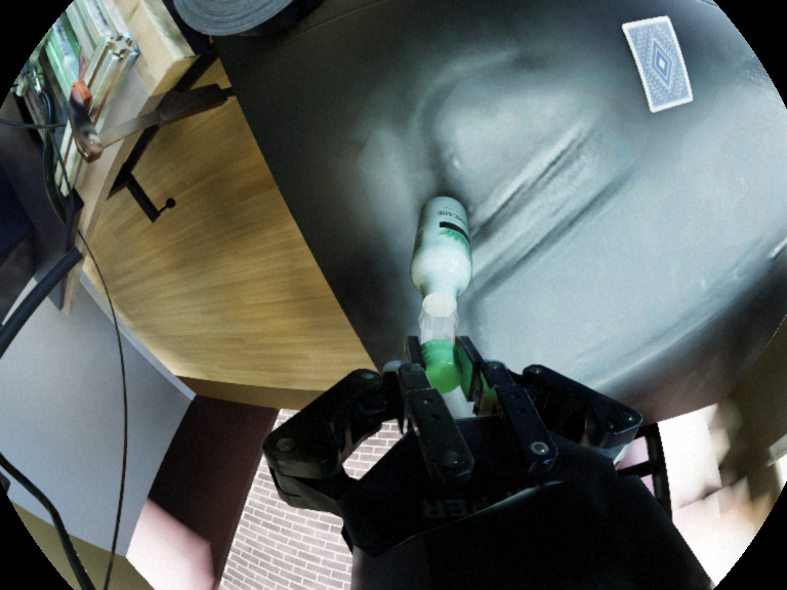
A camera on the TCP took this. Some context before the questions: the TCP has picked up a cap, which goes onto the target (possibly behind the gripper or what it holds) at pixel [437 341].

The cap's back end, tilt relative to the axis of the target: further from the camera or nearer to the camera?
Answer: Nearer
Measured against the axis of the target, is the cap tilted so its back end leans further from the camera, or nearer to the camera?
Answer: Nearer
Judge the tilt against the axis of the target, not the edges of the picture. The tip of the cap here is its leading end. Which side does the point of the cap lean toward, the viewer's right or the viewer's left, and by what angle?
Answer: The viewer's left, 12°
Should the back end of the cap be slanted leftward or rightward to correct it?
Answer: It should be slanted leftward.
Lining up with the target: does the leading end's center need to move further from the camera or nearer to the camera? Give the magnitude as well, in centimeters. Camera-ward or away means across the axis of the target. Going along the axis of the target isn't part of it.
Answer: 0.0 cm
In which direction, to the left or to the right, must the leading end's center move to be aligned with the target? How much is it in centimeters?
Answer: 0.0 cm
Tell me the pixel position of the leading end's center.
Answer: [435, 356]
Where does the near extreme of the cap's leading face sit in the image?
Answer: [435, 338]
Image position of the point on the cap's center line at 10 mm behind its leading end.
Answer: [438, 367]
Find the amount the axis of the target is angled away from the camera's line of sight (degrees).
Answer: 51
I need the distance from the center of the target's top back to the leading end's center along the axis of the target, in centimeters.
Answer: 1.1
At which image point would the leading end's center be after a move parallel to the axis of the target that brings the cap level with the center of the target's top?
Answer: [436, 341]
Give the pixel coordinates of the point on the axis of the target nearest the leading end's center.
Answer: [435, 356]
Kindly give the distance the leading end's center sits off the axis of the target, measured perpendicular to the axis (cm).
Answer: 0.0
